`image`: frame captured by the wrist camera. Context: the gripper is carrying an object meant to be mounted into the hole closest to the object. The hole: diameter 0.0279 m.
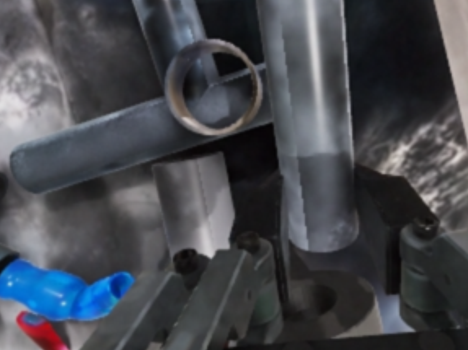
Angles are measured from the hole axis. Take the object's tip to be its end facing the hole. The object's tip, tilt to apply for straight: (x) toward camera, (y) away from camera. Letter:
x

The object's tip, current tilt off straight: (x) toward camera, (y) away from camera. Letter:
y

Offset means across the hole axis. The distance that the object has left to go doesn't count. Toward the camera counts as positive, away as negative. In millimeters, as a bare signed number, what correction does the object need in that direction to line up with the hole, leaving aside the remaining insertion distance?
-6.6

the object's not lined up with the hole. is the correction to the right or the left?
to the left

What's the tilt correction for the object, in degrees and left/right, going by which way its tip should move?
6° right

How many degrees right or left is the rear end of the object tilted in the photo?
6° right.
